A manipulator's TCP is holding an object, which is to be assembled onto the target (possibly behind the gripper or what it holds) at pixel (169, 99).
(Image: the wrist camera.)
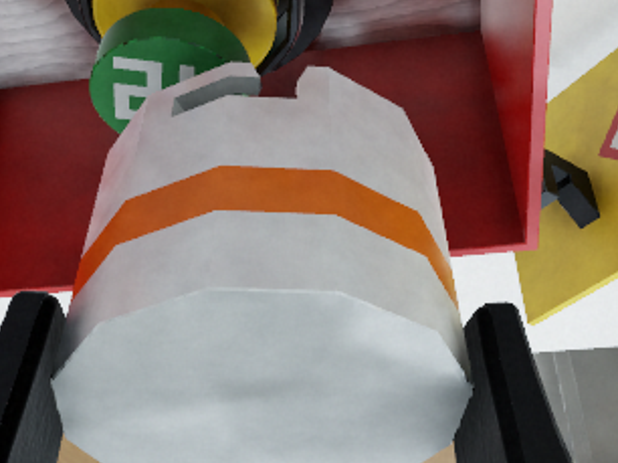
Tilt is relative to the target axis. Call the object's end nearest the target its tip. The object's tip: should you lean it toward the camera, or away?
toward
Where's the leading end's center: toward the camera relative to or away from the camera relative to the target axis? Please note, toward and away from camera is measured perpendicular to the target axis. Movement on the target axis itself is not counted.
Away
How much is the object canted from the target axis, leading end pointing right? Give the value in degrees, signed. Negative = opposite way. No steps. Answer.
-1
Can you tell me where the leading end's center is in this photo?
(271, 189)
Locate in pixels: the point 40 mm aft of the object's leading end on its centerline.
(266, 367)
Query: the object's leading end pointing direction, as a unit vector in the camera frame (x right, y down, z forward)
[-0.03, -0.67, 0.74]
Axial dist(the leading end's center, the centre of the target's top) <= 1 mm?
No
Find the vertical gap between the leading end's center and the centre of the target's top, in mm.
19.2 mm
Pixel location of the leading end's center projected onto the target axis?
(156, 169)
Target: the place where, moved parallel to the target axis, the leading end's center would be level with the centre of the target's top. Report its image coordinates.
(276, 120)
